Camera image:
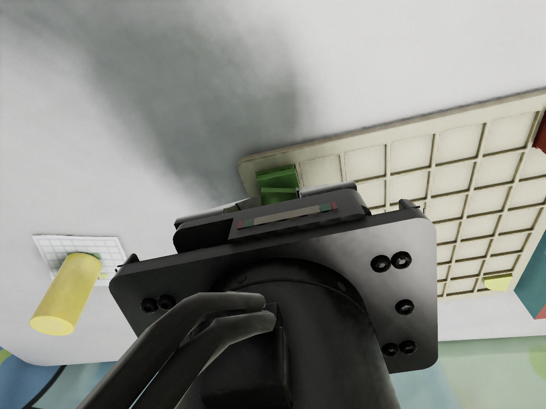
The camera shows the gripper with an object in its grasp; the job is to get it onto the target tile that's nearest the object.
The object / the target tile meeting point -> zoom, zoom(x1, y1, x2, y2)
zoom(230, 140, 330, 240)
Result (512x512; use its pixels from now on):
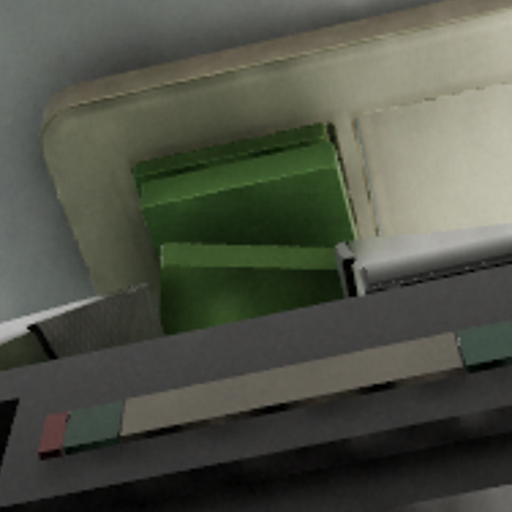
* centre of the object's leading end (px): [259, 331]
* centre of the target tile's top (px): [260, 262]
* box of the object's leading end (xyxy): [158, 241, 368, 414]
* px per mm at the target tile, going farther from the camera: 6.0
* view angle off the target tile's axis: 40°
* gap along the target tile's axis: 9.7 mm
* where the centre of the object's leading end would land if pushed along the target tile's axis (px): [257, 281]
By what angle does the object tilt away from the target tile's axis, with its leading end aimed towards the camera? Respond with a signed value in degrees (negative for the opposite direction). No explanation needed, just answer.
-9
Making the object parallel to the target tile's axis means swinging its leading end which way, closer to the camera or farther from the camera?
closer
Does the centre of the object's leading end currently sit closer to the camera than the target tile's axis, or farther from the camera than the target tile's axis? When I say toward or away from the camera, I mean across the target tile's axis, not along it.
farther
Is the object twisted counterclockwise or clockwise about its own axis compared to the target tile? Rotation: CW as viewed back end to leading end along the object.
clockwise
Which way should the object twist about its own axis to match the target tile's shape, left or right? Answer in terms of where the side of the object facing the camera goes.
left
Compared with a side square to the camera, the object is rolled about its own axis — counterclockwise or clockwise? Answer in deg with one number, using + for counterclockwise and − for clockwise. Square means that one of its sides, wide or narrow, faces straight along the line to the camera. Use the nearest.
-5
